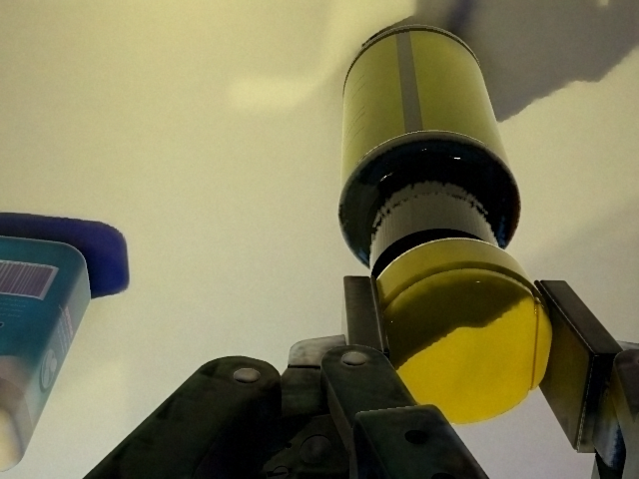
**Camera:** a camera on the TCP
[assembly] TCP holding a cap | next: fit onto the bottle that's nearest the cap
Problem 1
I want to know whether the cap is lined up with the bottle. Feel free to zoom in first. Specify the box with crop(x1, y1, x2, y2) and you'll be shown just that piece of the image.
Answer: crop(330, 180, 580, 430)
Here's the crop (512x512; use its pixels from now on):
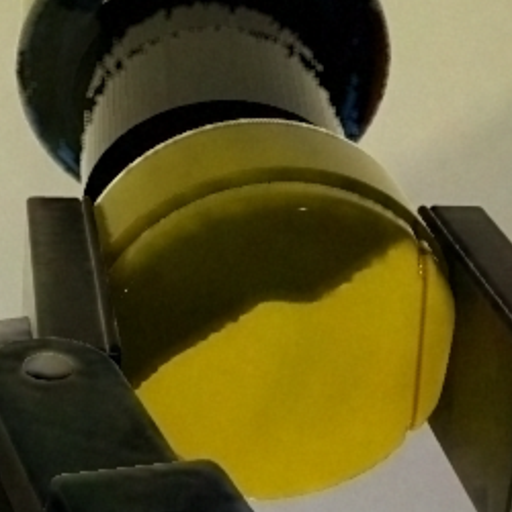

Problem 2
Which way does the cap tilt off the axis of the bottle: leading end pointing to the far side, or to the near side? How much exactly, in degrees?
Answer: 10° to the far side

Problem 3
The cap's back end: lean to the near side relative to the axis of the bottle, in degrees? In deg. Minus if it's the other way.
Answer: +10

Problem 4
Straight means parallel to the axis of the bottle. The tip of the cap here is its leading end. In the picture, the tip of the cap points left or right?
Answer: left

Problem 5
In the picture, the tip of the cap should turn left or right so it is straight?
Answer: right

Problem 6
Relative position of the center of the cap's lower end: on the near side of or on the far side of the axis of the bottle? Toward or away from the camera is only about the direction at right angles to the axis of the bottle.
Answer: Far side
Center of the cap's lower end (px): [244, 273]
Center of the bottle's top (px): [217, 208]
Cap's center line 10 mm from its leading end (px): [261, 322]
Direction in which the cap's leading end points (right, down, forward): [-0.02, -0.45, 0.89]

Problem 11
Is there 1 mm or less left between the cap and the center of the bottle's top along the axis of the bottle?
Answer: No
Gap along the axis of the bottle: 9.9 mm
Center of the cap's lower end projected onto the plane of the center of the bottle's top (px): [236, 216]
